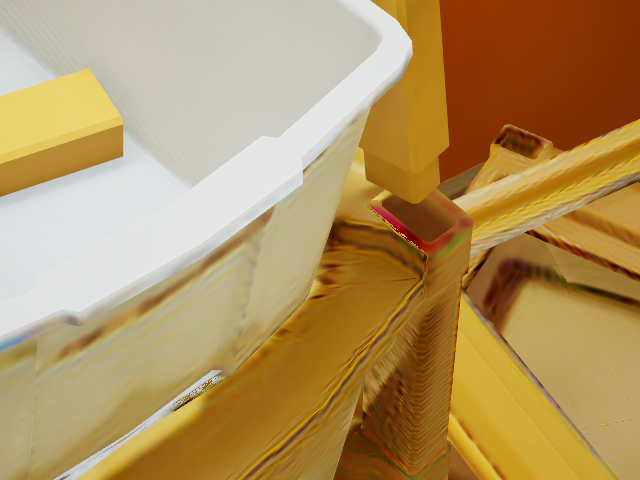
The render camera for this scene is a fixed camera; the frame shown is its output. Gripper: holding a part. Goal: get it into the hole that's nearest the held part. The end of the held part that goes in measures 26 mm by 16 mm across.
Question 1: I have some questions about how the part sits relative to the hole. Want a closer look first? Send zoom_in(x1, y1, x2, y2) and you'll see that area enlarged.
zoom_in(270, 50, 540, 320)
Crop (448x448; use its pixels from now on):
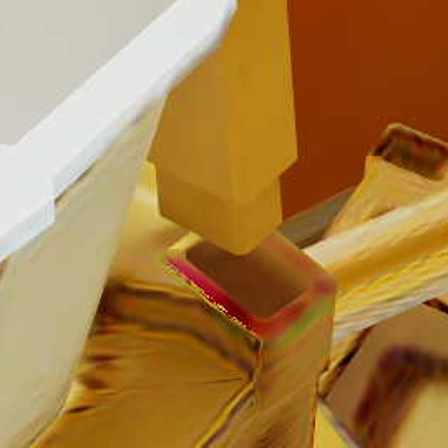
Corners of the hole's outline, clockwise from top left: (179, 254), (234, 216), (317, 284), (262, 323)
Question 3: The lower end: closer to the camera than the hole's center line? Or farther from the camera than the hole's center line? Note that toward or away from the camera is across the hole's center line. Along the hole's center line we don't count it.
Farther
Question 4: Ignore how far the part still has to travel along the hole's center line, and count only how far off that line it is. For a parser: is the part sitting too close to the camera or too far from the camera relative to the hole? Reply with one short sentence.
It is too far from the camera.
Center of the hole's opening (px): (248, 269)
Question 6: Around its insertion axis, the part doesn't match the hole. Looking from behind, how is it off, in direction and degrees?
Counter-clockwise by 8°
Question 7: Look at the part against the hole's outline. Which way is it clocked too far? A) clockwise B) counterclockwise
B
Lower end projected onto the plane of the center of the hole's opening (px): (219, 229)
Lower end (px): (220, 215)
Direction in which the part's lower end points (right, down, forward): [0.09, 0.71, 0.70]
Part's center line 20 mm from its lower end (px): (214, 150)
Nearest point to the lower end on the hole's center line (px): (249, 255)
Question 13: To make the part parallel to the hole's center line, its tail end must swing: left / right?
Right
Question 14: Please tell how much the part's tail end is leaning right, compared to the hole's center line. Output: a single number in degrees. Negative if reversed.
-6
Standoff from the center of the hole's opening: 4.9 mm
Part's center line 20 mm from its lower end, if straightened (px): (223, 156)
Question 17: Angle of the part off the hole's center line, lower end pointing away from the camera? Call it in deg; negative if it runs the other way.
-5
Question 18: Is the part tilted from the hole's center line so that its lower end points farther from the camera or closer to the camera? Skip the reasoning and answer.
Closer
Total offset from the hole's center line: 13.5 mm
